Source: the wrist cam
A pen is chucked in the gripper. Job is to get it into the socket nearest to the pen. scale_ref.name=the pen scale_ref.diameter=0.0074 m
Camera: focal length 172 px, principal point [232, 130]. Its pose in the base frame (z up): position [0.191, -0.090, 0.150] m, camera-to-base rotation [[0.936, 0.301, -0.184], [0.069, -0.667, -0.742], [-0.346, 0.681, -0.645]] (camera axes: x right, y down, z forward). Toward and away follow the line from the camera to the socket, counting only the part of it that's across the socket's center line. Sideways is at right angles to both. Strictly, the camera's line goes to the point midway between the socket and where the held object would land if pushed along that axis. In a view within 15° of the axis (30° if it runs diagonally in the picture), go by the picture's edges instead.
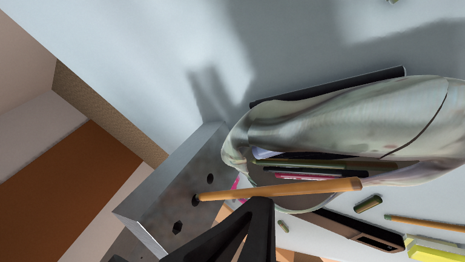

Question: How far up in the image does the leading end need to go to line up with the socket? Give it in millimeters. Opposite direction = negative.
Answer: -2.7
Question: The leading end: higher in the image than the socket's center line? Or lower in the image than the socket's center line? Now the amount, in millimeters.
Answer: 2.7 mm higher
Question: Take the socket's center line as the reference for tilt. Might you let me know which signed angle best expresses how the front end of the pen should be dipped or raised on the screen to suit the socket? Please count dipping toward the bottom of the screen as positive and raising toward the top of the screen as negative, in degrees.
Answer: -10°
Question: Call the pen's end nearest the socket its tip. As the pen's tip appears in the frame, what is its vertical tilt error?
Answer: Tip tilted down
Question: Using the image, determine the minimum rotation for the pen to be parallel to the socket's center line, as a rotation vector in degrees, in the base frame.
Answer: [3, -5, -12]
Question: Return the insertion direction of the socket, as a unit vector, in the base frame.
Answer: [-0.87, -0.49, 0.00]
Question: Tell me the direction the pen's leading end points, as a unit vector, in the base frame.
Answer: [-0.75, -0.65, 0.10]
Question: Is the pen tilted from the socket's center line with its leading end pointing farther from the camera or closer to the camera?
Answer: Farther
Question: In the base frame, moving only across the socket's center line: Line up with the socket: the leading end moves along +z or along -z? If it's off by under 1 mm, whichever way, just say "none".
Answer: +z
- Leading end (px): [197, 197]
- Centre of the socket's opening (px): [195, 200]
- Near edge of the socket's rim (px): [191, 199]
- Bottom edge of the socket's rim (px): [194, 206]
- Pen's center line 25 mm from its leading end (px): [215, 195]
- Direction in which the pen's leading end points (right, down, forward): [-0.78, 0.27, 0.56]
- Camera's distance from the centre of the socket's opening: 18.6 cm
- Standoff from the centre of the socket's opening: 1.0 mm
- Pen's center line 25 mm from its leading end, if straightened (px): [217, 201]
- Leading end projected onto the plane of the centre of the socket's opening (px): [196, 197]
